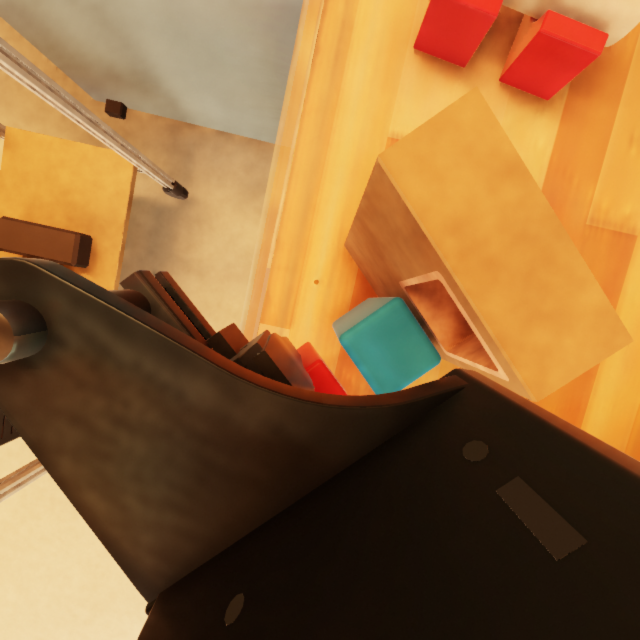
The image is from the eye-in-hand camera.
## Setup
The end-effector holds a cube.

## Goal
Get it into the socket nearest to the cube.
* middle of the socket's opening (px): (443, 322)
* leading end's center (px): (338, 382)
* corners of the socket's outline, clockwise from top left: (403, 286), (439, 279), (500, 372), (445, 351)
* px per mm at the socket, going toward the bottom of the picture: 3.3
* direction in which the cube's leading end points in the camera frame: [0.80, -0.59, 0.06]
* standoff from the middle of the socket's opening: 38.0 mm
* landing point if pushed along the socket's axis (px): (438, 316)
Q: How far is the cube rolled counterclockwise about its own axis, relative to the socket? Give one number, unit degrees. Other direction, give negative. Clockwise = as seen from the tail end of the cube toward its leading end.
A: -7
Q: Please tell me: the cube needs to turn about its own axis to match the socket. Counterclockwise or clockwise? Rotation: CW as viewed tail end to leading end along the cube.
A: counterclockwise
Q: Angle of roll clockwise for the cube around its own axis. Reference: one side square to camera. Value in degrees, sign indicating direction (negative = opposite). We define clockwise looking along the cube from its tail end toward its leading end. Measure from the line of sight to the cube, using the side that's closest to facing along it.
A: 22
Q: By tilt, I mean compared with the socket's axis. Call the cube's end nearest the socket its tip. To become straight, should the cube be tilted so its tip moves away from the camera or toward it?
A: It should be tilted so its tip moves toward the camera.
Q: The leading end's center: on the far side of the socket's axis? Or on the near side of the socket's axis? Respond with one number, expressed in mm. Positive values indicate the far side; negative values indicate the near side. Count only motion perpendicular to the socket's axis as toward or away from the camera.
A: 0.1
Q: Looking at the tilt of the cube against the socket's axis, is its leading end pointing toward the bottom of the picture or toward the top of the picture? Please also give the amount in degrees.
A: 4 deg up
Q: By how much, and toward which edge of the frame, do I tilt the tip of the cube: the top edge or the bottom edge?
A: 4° toward the bottom edge
